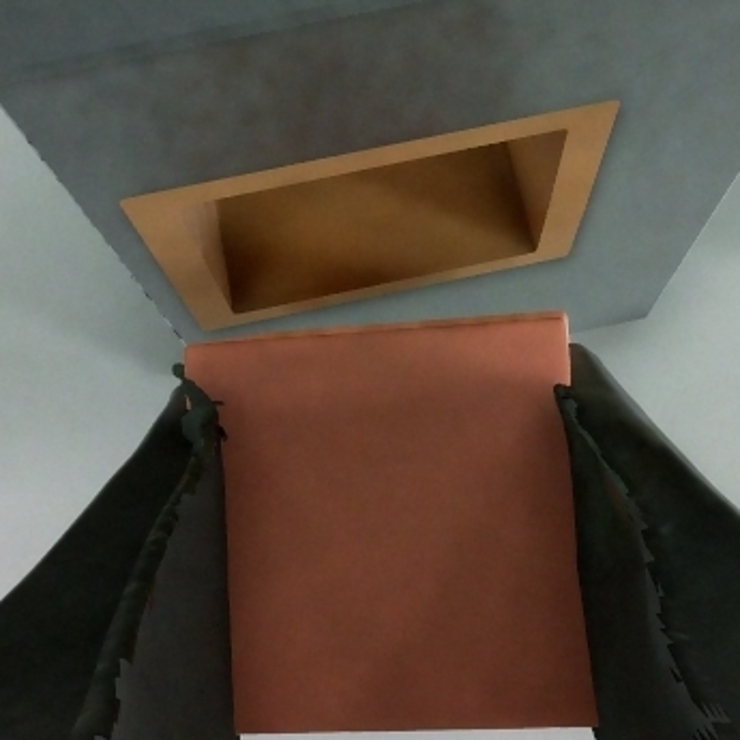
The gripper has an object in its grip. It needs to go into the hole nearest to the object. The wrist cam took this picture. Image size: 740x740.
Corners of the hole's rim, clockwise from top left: (173, 208), (570, 127), (536, 252), (234, 315)
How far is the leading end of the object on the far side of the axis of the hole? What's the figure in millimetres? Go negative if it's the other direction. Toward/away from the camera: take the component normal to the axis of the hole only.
2.6
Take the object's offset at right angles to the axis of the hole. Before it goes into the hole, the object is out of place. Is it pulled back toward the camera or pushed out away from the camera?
Pushed out
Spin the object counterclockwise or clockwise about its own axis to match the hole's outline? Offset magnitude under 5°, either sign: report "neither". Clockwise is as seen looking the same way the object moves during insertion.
Clockwise
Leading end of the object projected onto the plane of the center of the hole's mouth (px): (378, 242)
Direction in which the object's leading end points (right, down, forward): [-0.08, -0.99, 0.12]
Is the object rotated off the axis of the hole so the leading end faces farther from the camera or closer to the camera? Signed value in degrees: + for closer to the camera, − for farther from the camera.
16
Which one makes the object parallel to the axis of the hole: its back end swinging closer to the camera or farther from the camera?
Closer
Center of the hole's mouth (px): (380, 233)
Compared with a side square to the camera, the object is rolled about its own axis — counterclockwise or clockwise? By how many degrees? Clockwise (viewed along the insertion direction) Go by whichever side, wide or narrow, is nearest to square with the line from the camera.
8° counterclockwise
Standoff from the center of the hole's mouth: 9.2 mm
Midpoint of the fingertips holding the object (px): (390, 434)
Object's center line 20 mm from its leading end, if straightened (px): (438, 522)
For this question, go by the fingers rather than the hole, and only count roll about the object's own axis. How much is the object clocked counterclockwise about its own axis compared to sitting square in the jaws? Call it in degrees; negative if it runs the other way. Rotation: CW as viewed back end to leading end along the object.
7
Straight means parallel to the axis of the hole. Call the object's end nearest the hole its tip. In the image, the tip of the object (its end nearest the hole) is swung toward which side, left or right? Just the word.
right
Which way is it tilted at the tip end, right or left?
right
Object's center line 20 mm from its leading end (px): (411, 524)
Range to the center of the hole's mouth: 12.6 cm
